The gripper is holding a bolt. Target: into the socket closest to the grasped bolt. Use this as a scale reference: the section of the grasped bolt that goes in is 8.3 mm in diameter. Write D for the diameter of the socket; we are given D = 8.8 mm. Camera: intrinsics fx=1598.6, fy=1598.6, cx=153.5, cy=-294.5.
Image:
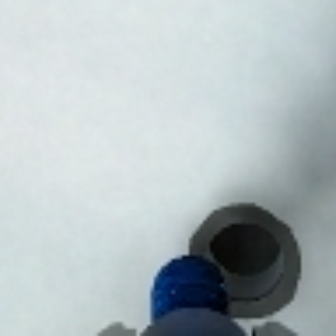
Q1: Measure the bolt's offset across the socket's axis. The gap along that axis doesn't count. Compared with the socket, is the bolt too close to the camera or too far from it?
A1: Too far
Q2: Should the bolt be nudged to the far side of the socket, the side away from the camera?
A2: No
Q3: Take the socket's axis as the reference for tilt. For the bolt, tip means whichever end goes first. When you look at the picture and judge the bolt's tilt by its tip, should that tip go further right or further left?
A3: The tip should go further right.
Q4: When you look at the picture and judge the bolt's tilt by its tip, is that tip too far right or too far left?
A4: The tip is too far left.
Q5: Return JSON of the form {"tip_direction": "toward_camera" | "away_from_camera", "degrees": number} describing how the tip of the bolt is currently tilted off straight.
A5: {"tip_direction": "toward_camera", "degrees": 4}
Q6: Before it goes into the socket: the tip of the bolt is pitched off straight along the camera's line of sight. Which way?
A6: Toward the lens
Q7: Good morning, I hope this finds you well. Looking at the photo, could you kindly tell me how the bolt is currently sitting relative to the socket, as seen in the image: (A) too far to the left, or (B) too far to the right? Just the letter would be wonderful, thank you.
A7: A
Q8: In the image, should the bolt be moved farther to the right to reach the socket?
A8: Yes
